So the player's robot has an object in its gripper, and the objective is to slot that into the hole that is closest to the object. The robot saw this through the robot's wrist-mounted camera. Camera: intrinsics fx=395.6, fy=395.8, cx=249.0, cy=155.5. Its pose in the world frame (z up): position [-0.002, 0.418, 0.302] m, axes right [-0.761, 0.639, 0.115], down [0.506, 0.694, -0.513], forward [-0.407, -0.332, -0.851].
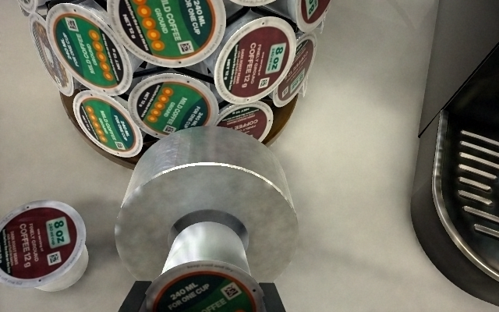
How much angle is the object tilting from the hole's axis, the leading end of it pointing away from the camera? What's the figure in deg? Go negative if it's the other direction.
10
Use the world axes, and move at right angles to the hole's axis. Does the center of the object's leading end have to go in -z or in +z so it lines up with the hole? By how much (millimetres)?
+z, 0.7 mm
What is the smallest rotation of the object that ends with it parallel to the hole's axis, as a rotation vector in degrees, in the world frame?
[-8, 6, 1]
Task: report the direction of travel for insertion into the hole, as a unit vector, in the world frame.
[-0.55, -0.68, -0.49]
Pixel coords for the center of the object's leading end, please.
[207, 251]
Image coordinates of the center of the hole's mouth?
[208, 241]
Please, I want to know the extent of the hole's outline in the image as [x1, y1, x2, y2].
[168, 209, 248, 271]
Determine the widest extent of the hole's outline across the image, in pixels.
81 px
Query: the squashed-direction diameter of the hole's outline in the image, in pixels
61 px
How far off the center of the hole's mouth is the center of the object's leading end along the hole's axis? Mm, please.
6.3 mm
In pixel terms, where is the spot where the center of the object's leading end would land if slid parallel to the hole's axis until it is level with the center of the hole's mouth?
[208, 242]
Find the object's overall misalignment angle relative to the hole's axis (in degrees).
10 degrees
